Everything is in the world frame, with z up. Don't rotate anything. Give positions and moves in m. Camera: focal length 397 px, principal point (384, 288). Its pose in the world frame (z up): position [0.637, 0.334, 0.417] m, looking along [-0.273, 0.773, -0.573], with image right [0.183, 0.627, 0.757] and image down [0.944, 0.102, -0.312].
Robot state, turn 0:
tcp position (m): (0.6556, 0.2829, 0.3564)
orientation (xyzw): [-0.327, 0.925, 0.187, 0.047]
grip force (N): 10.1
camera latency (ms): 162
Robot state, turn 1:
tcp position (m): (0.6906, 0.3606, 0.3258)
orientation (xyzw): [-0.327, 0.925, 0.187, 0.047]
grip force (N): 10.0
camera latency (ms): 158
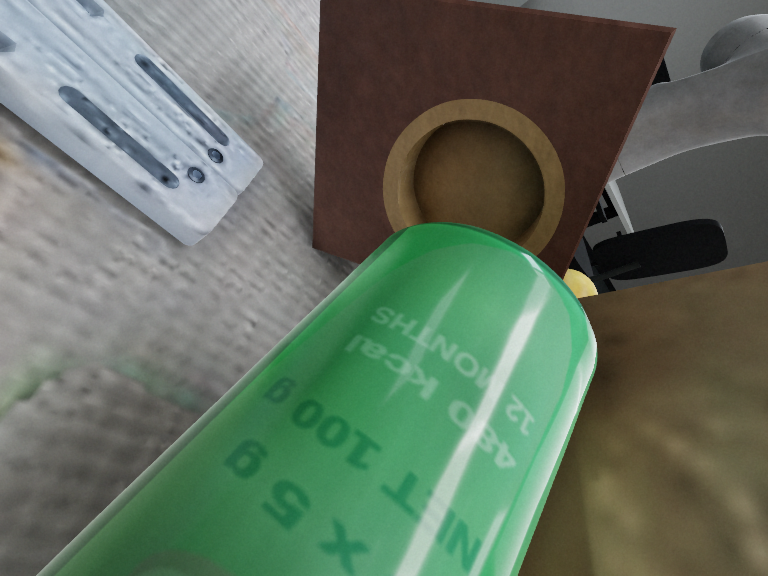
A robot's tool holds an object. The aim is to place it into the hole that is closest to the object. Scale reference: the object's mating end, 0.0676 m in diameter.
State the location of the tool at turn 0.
(0.6556, 0.2829, 0.3564)
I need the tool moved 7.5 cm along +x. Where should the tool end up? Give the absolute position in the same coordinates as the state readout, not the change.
(0.7656, 0.3606, 0.3258)
